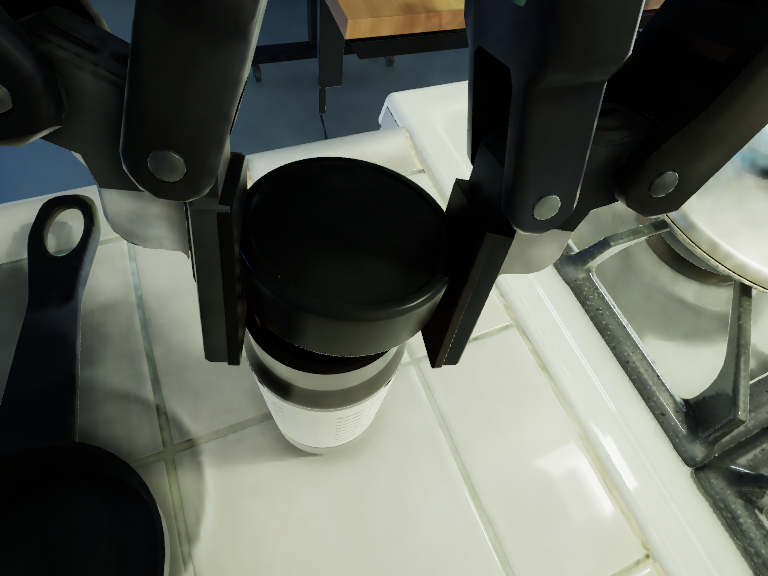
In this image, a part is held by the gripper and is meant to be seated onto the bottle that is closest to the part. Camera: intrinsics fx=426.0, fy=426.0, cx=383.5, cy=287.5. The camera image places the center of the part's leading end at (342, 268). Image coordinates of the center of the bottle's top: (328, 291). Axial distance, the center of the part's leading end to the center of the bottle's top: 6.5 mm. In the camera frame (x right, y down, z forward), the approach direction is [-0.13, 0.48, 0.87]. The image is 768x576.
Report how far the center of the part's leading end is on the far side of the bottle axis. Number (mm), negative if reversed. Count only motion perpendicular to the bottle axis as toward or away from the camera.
3

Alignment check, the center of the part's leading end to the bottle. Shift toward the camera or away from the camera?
toward

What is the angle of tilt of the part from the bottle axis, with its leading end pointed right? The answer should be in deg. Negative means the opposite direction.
-4

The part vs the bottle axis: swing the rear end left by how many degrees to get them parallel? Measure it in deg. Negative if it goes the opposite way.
4

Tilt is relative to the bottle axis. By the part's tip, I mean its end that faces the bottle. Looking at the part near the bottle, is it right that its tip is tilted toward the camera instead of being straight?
Yes

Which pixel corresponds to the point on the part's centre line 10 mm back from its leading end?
(349, 237)

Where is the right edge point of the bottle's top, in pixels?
(412, 296)

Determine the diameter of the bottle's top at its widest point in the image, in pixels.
172

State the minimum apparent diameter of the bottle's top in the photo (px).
151

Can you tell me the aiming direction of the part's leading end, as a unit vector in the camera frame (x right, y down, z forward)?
[-0.20, 0.60, 0.77]

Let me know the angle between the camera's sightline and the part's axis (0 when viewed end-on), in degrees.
41

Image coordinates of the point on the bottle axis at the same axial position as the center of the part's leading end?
(328, 277)

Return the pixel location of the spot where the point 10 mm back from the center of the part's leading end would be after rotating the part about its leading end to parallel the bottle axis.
(345, 243)

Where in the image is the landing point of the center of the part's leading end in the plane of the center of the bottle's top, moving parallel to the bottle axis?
(341, 282)
